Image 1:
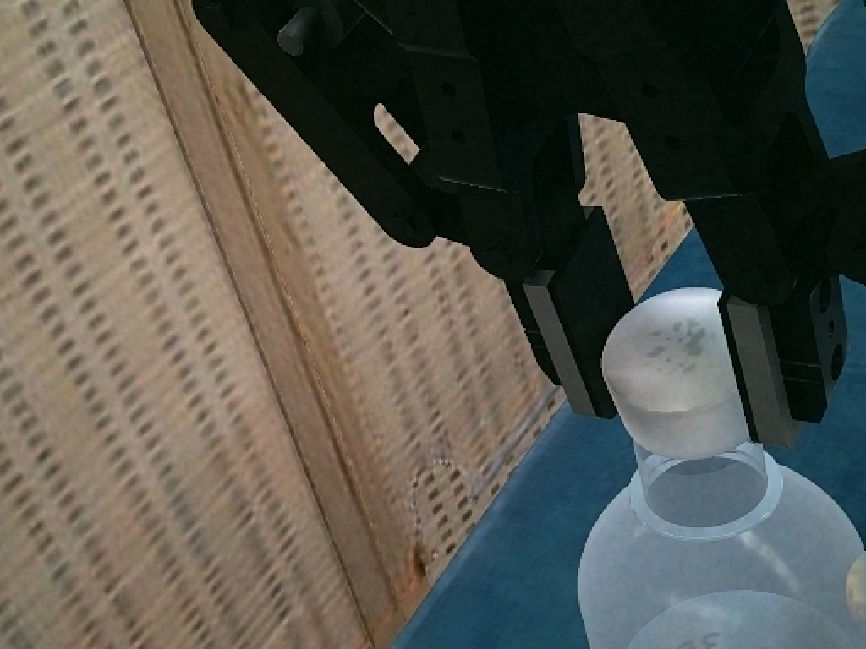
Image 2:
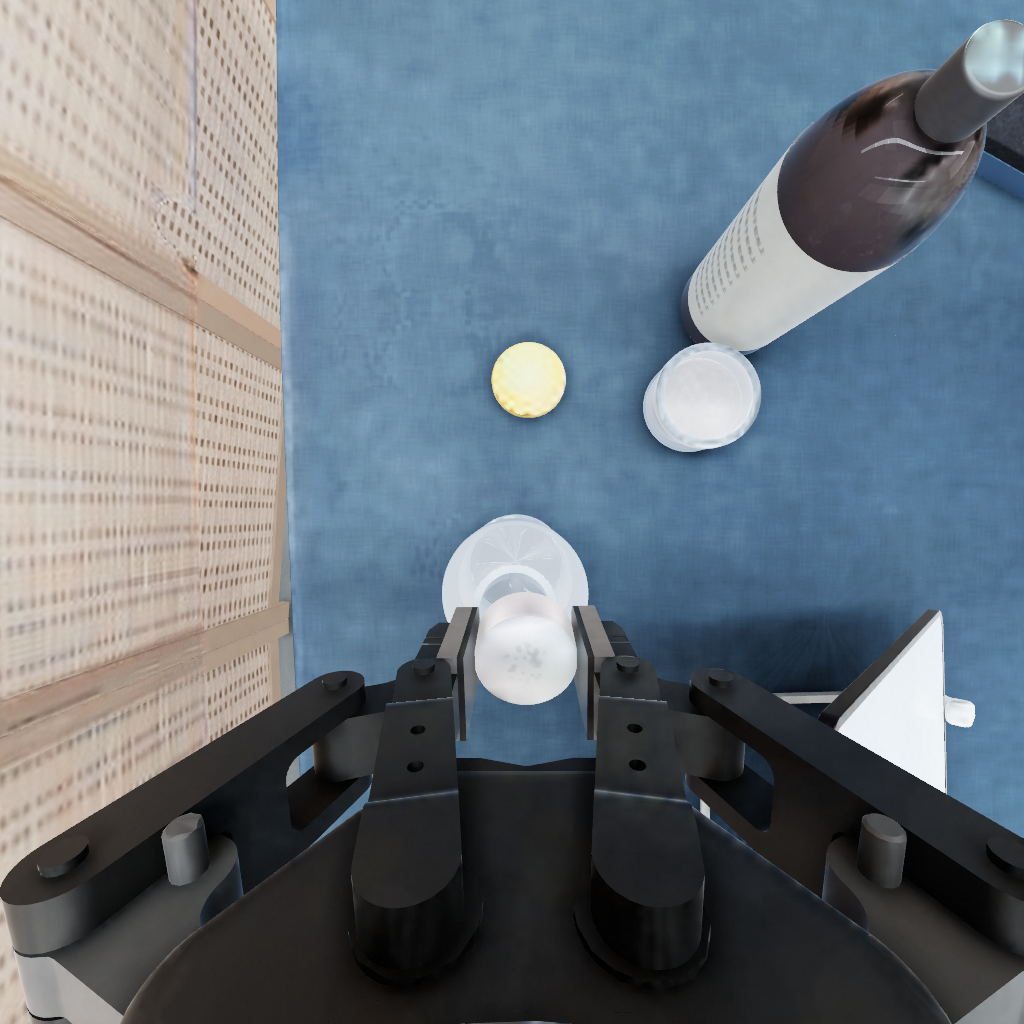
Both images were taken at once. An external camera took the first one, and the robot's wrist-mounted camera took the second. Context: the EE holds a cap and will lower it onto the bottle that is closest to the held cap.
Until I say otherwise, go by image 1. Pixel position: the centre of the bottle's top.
(704, 484)
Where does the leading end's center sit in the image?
(697, 395)
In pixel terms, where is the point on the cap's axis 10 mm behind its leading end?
(685, 363)
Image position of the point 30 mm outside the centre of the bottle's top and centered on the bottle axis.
(685, 367)
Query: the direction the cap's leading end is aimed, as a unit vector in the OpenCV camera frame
[0.36, 0.64, 0.68]
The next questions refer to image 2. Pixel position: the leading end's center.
(525, 635)
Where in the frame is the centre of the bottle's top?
(514, 606)
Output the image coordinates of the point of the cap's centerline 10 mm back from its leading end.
(525, 652)
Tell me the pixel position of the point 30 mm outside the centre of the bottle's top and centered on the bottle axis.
(513, 627)
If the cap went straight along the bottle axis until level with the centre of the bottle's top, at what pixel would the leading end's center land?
(524, 616)
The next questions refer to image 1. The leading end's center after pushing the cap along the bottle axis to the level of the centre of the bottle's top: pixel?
(714, 498)
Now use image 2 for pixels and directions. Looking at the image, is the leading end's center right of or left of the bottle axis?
right
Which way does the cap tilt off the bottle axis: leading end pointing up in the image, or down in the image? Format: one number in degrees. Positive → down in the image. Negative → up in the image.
-15
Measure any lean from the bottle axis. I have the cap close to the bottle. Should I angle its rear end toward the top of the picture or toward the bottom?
Top
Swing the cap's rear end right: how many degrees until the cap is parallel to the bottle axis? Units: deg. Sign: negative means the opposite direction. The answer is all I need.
0
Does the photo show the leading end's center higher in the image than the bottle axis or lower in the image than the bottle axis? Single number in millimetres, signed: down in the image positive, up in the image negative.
3.4
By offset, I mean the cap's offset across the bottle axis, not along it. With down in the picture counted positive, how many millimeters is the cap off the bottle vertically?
3.4 mm
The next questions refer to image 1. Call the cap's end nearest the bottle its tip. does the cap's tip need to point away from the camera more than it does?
no
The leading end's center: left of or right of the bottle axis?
right
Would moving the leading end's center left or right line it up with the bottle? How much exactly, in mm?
1.5 mm left
